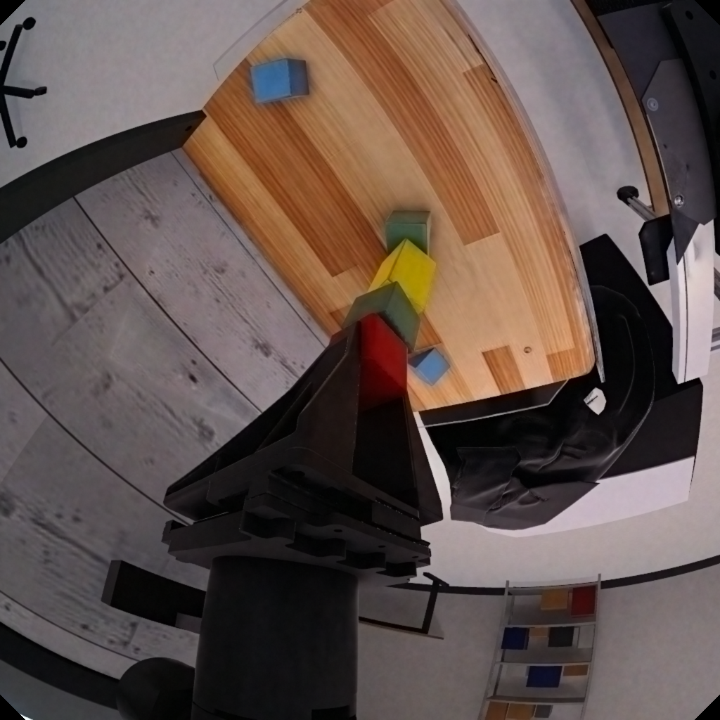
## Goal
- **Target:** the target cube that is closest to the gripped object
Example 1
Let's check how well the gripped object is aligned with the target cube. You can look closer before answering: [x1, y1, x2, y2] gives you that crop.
[300, 280, 440, 420]
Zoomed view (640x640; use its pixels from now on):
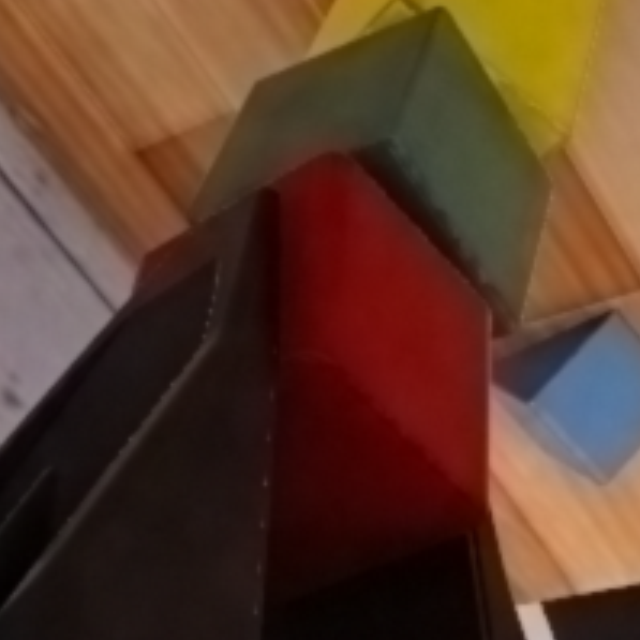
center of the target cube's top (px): (349, 276)
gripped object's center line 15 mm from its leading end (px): (302, 385)
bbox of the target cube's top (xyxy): [177, 136, 523, 396]
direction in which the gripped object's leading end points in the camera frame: [0.10, -0.72, 0.69]
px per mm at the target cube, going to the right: 8.9
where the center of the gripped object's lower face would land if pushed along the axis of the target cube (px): (326, 257)
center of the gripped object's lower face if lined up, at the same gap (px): (338, 305)
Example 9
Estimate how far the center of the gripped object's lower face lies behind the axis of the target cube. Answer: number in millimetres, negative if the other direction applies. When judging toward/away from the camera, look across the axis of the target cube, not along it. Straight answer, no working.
-1.4
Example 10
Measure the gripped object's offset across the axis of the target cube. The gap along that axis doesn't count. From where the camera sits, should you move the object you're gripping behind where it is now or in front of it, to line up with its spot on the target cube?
Behind
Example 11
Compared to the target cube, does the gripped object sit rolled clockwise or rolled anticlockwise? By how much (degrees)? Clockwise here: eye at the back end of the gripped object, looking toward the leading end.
anticlockwise, 5°
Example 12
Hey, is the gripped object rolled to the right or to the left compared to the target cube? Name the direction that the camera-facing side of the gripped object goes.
left
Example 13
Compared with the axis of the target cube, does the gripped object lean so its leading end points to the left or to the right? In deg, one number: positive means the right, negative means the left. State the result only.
-10
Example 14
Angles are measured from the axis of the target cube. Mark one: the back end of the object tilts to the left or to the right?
right
